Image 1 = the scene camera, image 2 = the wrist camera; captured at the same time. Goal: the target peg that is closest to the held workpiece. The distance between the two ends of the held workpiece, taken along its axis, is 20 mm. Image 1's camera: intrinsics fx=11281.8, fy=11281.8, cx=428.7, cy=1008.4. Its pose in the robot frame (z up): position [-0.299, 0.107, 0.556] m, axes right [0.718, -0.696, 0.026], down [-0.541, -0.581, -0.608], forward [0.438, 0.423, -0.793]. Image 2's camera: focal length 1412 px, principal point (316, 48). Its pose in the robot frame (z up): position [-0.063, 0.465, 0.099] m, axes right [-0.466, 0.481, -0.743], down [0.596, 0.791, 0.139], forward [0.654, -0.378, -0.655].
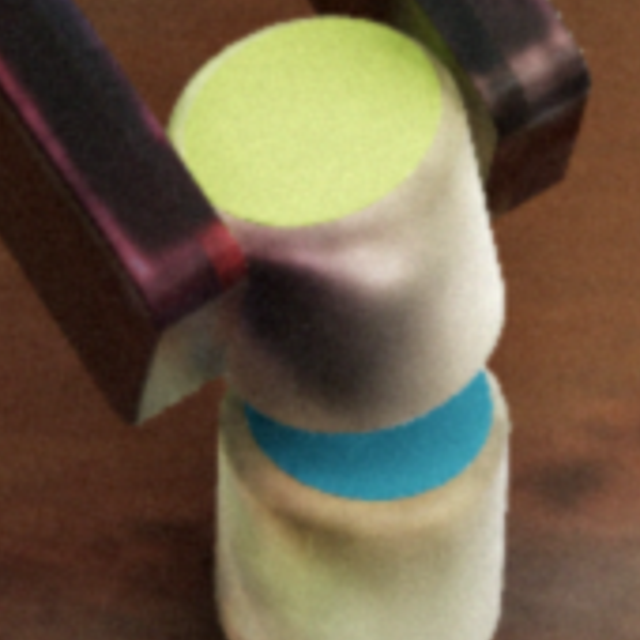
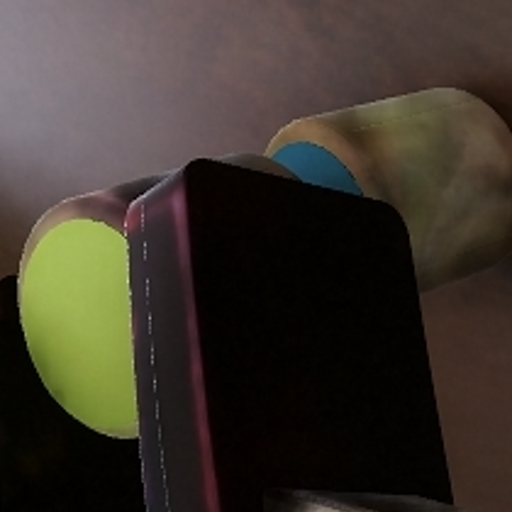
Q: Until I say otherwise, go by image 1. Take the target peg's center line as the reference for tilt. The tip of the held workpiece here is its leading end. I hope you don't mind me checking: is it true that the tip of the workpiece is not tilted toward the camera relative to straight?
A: Yes

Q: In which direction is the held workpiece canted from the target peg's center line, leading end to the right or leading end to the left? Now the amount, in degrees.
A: right, 10°

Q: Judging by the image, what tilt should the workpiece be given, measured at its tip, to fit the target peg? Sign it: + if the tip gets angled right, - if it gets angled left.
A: -10°

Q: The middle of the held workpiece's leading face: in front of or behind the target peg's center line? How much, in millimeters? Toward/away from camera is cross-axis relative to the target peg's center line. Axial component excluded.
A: behind, 2 mm

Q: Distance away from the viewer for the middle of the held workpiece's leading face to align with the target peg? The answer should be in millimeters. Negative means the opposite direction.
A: -2
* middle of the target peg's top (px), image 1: (364, 413)
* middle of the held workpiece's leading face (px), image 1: (359, 324)
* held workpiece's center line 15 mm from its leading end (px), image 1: (322, 170)
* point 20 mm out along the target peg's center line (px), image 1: (371, 200)
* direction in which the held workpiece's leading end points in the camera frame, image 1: [0.14, 0.58, 0.80]
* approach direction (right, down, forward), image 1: [-0.03, 0.61, 0.79]
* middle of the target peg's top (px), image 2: (315, 221)
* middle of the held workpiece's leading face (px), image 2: (261, 257)
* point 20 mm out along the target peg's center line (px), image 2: (126, 276)
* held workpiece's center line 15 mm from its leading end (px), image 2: (134, 305)
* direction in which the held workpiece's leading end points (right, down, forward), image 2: [0.62, -0.13, 0.77]
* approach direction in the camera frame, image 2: [0.74, -0.14, 0.66]
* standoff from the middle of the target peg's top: 7 mm
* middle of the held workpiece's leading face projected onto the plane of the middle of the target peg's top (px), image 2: (319, 240)
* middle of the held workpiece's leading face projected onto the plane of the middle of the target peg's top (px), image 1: (357, 393)

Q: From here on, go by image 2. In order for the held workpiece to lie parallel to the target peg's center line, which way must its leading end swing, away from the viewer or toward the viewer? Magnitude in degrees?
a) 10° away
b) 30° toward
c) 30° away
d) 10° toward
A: d

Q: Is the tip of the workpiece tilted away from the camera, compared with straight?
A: Yes

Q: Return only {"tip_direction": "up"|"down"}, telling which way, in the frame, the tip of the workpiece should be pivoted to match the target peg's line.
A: {"tip_direction": "down"}
